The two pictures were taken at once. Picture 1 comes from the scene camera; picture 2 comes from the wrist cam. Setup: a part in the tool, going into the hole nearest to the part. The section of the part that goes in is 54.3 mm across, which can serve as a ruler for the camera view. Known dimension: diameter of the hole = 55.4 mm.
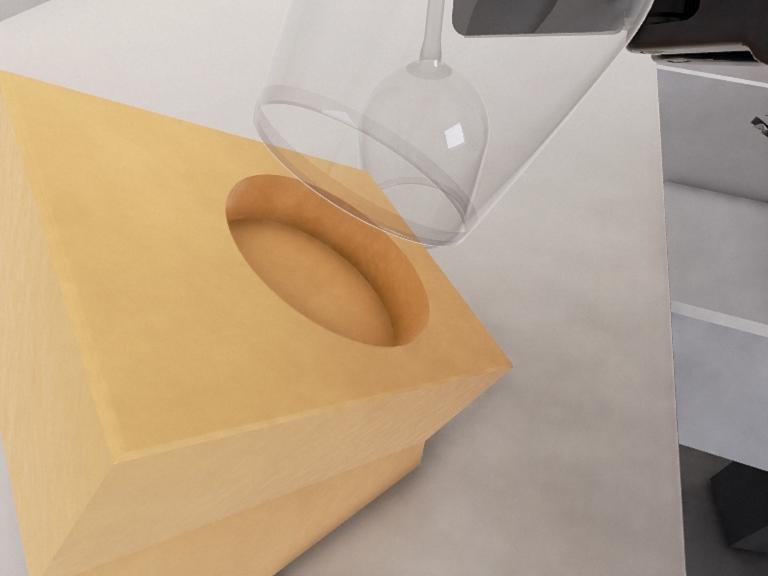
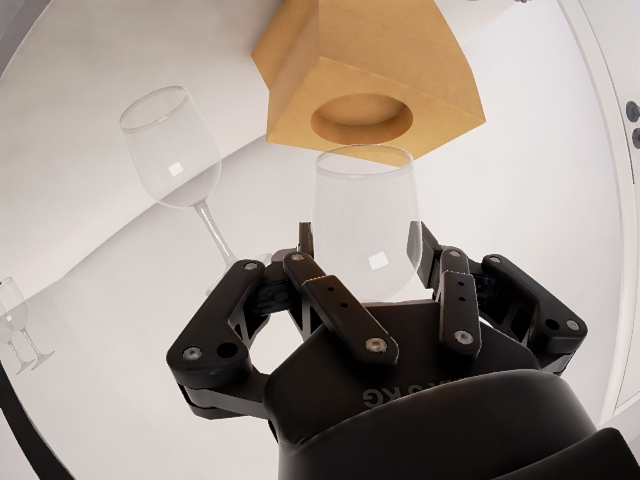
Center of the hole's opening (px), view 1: [337, 253]
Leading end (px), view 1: [366, 171]
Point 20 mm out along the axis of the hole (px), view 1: [385, 189]
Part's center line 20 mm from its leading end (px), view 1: [414, 87]
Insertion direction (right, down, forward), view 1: [-0.58, 0.66, 0.48]
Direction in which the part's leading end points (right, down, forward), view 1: [-0.50, 0.73, 0.47]
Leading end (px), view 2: [363, 161]
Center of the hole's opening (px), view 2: [362, 123]
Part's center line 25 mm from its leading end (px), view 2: [365, 207]
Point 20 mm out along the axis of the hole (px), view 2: [364, 156]
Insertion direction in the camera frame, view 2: [-0.01, -0.99, 0.16]
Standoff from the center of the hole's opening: 20.2 mm
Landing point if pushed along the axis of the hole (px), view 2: [361, 128]
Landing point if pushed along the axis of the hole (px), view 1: [318, 236]
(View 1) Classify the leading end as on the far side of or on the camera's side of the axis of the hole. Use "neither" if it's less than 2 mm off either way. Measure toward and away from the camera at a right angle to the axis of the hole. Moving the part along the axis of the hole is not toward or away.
neither
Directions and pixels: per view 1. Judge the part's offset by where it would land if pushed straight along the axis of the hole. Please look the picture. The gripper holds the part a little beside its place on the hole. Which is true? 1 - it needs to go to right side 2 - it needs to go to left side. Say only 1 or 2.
1
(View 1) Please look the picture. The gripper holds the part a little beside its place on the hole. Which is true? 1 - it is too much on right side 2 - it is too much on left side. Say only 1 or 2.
2
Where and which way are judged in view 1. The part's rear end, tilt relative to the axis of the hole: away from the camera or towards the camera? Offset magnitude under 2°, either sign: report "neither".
neither
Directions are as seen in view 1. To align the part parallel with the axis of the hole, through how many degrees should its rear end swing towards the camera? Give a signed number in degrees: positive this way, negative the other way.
+1.5
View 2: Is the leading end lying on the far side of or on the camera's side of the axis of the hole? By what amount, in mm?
5.8 mm to the far side
